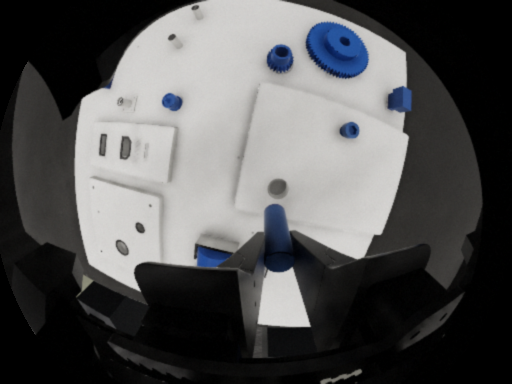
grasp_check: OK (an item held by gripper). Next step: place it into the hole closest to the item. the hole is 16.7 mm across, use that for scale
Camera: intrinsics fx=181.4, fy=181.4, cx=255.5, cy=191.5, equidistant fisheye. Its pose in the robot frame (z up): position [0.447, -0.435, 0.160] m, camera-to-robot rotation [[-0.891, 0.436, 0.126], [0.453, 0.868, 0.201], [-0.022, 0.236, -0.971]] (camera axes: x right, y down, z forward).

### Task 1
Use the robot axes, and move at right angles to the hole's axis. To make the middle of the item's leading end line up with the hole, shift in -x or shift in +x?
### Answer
-x
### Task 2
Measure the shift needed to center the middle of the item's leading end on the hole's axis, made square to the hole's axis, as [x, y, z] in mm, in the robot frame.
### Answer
[-9.9, -11.4, 0.0]
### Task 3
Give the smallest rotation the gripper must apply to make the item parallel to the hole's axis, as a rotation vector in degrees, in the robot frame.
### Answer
[9, -6, 0]
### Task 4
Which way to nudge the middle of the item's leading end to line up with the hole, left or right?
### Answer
Right
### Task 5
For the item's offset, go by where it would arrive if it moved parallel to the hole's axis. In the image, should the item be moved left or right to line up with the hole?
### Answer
Right
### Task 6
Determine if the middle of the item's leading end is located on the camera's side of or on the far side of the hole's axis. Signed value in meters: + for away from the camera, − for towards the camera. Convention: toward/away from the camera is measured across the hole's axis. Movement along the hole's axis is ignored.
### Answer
0.0128
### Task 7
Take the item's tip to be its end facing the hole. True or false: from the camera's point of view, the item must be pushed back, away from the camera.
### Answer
False
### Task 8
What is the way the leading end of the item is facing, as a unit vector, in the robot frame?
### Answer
[-0.10, -0.16, -0.98]
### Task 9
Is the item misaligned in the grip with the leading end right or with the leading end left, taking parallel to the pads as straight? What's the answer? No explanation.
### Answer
Right
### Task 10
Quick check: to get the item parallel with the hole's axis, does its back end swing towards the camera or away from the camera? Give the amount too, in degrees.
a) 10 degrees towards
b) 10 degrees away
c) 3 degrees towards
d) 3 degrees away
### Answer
a
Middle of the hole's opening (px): [278, 189]
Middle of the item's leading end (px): [274, 213]
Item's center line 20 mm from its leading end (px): [276, 229]
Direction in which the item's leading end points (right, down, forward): [0.03, -0.42, 0.91]
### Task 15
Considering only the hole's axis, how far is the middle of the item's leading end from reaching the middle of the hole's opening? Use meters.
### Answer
Can't tell exactly from nearly end-on: roughly 0.0090 to 0.0240 m. A look from the side would help.
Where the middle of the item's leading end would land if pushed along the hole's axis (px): [273, 206]
